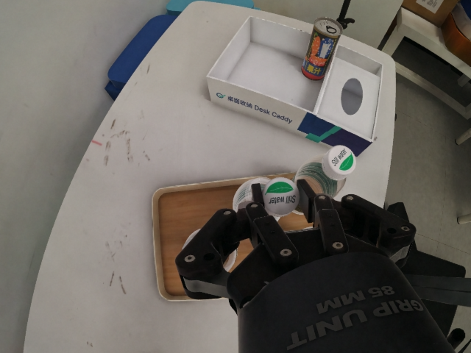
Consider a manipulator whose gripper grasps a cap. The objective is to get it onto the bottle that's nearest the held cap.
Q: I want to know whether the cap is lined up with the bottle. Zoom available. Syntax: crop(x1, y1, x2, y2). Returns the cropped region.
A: crop(240, 150, 340, 250)
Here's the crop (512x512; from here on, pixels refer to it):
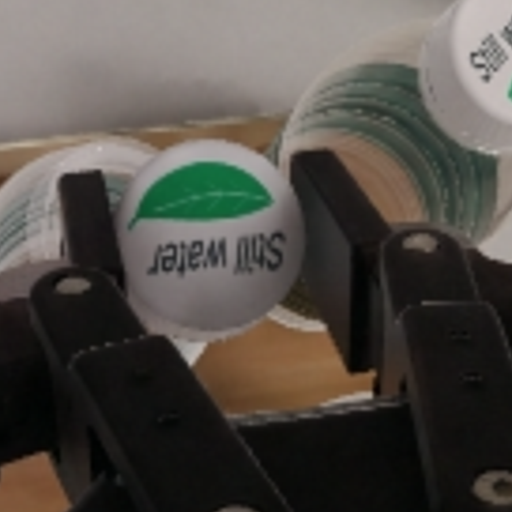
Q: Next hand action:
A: Tilt the cap's top 2° toward the top of the picture, pivoting on its lower end. Move the cap 0.0136 m to the left and 0.0083 m toward the top of the picture. Then guide it straight on.
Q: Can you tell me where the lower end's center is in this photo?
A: (200, 248)
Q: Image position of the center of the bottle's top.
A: (118, 206)
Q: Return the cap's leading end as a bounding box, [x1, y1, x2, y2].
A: [105, 156, 293, 343]
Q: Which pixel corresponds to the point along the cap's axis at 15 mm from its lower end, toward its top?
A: (210, 233)
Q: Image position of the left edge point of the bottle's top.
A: (45, 207)
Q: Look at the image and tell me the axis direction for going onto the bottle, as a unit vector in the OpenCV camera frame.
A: [0.03, 0.29, 0.96]
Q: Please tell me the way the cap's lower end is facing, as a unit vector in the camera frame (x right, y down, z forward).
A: [0.06, 0.25, 0.97]
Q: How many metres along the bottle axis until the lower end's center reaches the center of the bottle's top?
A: Can't tell exactly from nearly end-on: about 0.0000 to 0.0220 m. A look from the side would settle it.
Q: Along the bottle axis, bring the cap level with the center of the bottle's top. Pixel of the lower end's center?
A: (197, 251)
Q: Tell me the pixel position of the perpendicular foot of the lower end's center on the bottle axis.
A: (120, 202)
